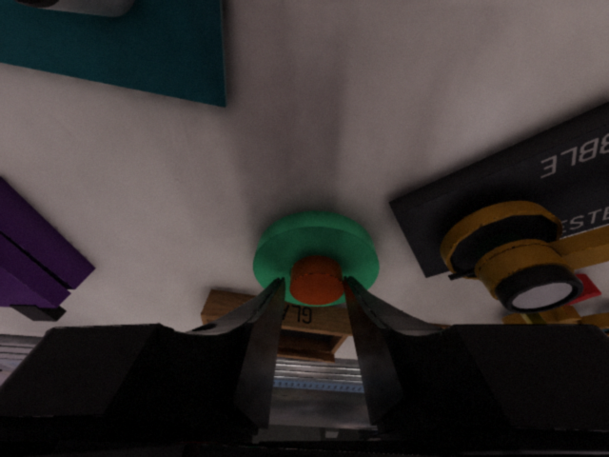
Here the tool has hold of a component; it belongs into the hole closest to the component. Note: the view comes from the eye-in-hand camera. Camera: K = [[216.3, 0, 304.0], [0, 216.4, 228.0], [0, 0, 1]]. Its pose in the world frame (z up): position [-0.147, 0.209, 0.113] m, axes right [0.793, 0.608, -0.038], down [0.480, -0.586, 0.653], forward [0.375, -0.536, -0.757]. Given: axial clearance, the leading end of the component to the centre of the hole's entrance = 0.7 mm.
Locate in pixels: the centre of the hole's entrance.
(315, 274)

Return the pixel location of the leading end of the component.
(316, 272)

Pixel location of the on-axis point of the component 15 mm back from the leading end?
(316, 290)

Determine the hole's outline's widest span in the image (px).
52 px

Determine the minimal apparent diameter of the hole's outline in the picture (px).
32 px

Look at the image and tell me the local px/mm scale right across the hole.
1.4

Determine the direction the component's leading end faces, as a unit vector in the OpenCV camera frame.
[0.02, -0.64, 0.77]

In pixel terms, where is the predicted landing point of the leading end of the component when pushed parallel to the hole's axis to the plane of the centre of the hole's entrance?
(316, 271)

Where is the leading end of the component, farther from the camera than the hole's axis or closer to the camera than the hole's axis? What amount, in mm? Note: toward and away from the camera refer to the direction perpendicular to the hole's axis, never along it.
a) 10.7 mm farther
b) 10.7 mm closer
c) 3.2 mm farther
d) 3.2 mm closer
d

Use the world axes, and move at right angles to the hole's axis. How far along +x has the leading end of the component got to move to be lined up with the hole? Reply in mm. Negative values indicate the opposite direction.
1.4

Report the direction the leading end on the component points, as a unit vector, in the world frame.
[0.00, -0.02, -1.00]

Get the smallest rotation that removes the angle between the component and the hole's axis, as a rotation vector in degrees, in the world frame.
[1, 0, 0]

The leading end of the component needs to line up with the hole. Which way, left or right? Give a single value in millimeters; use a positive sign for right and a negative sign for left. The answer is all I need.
-0.9
